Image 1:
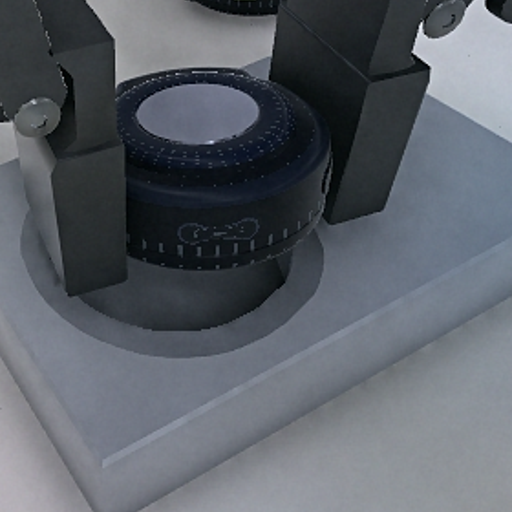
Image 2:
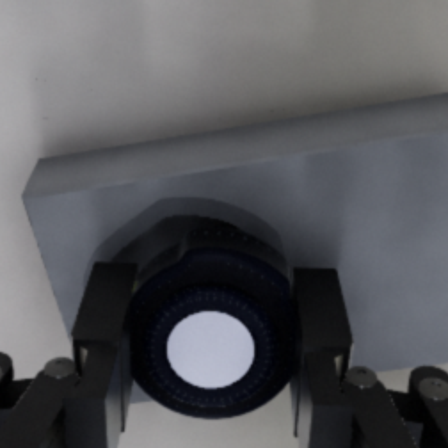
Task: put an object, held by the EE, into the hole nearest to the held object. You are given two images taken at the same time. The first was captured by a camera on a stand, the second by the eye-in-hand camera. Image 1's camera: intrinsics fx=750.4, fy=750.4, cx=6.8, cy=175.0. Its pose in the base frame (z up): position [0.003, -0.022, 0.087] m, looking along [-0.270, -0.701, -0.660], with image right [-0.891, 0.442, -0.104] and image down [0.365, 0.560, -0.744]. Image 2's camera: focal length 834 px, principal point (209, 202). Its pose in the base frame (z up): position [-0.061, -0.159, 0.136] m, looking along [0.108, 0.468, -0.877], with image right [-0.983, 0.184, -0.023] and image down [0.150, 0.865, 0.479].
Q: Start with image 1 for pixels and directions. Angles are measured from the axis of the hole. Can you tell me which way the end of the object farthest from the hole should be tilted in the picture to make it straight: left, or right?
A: Right
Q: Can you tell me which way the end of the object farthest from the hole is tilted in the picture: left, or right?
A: Left
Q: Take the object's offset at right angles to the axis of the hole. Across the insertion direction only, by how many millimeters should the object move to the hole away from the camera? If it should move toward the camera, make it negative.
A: -2 mm
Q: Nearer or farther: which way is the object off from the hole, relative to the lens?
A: Farther
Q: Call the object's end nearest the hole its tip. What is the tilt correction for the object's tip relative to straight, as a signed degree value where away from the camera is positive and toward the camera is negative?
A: +7°
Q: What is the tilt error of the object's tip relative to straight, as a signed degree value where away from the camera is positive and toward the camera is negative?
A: -7°
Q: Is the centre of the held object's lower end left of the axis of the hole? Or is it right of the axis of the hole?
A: Right
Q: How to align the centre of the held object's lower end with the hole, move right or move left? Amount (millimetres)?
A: 4 mm left
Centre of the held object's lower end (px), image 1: (196, 191)
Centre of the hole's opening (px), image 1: (165, 229)
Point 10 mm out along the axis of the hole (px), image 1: (168, 171)
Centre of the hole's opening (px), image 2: (190, 294)
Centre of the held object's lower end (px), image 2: (214, 309)
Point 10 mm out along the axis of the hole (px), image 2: (187, 329)
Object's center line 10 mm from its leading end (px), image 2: (212, 338)
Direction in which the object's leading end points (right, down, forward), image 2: [0.03, -0.34, 0.94]
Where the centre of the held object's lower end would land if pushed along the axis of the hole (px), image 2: (214, 293)
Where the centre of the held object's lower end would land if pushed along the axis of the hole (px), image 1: (194, 218)
